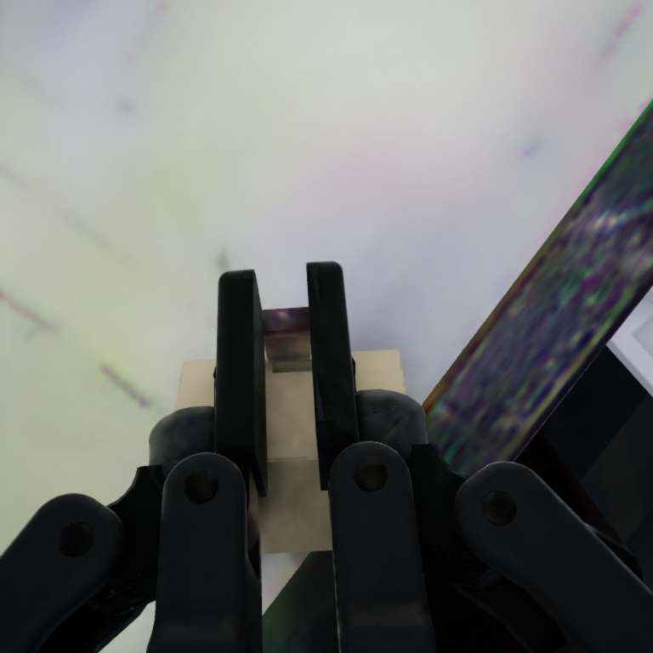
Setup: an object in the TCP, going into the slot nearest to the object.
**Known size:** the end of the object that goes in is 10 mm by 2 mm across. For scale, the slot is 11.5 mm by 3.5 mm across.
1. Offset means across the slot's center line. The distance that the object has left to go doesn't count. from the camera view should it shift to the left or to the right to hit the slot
to the right
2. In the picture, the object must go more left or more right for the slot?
More right
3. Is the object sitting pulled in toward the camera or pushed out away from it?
Pushed out away from the camera, 2.2 mm.
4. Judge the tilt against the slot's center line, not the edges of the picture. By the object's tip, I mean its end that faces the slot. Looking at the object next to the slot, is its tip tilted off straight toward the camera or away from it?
Its tip is tilted off away from the camera.
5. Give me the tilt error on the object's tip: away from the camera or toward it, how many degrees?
Away from the camera, 24°
